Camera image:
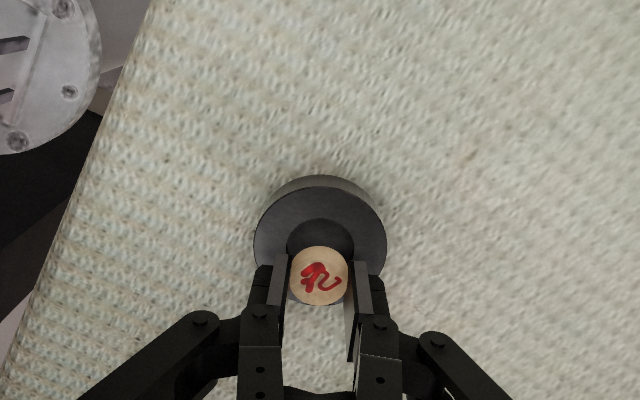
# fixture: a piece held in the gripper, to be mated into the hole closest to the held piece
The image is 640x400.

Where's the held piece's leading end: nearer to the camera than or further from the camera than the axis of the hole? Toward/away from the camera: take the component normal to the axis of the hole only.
Further

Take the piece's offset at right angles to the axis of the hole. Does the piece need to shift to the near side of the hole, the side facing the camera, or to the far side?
near

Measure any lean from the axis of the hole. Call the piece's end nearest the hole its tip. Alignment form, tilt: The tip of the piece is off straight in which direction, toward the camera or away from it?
The tip is off straight by 6° toward the camera.

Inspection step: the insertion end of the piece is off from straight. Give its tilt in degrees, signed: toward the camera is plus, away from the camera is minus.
6°

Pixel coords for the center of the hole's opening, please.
(320, 249)

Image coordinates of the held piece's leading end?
(319, 268)

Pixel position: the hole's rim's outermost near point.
(321, 218)

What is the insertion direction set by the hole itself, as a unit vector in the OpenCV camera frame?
[0.01, -0.37, 0.93]

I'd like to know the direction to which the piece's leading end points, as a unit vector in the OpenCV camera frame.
[0.01, -0.47, 0.88]

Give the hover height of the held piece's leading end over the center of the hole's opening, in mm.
3.4

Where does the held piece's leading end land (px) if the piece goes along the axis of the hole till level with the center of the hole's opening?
(319, 264)
